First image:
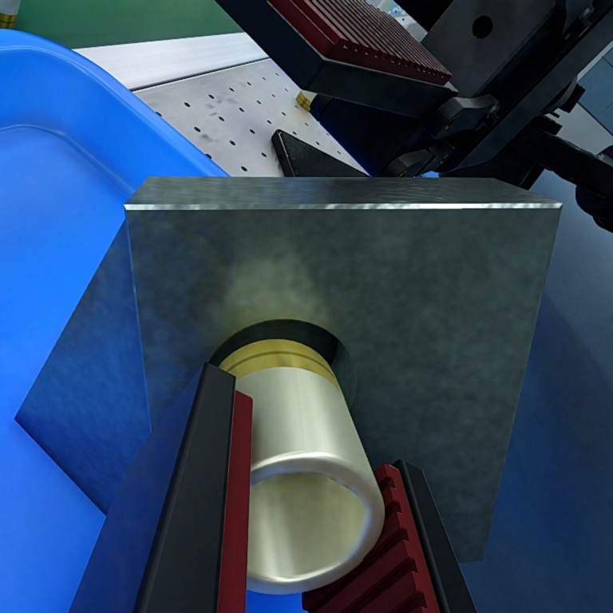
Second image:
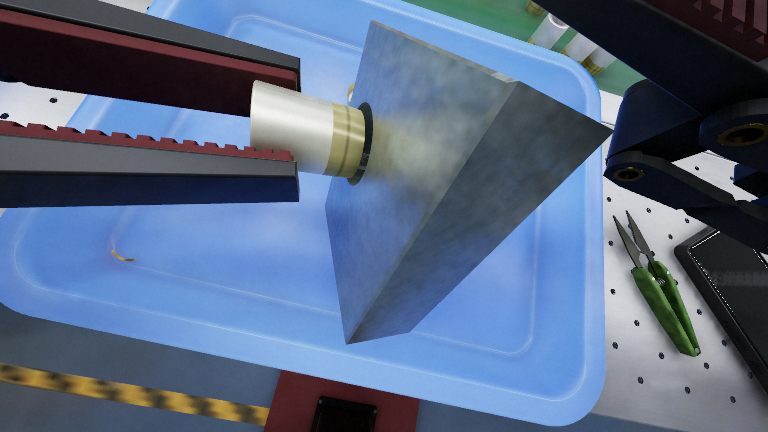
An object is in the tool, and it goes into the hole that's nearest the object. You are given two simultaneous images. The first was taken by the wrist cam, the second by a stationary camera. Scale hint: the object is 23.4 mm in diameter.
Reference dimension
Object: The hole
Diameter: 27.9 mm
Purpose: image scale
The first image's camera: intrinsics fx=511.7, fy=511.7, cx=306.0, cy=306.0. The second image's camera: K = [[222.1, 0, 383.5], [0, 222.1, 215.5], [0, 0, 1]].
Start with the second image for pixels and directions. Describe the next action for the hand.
Shift the object 0.16 cm toward the camera. Then slide it straight in.
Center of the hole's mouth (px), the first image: (280, 389)
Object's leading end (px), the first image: (272, 397)
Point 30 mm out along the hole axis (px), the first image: (301, 519)
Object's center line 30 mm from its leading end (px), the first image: (295, 530)
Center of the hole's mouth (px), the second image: (357, 145)
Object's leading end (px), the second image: (352, 144)
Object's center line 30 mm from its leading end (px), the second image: (253, 124)
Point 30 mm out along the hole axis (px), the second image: (257, 124)
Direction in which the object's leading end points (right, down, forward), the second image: [0.89, 0.05, 0.45]
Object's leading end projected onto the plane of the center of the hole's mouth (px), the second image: (355, 145)
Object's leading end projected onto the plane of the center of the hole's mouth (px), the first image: (272, 393)
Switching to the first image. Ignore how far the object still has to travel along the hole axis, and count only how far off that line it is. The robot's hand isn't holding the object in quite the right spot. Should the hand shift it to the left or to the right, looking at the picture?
It should shift it to the right.
